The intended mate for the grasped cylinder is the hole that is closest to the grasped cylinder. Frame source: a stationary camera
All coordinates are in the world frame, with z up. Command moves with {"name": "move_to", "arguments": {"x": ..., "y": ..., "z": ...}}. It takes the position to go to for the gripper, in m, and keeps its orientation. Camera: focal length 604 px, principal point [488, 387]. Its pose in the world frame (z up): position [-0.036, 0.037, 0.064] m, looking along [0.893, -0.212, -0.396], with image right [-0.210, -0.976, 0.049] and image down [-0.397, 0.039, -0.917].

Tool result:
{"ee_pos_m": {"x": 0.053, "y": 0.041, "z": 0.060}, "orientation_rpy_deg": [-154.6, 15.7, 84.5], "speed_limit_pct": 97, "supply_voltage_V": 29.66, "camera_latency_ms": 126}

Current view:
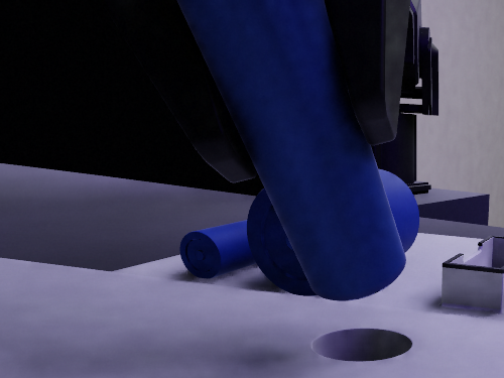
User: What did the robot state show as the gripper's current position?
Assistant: {"x": 0.053, "y": 0.041, "z": 0.060}
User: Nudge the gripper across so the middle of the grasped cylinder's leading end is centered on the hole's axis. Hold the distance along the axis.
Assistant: {"name": "move_to", "arguments": {"x": 0.053, "y": 0.041, "z": 0.060}}
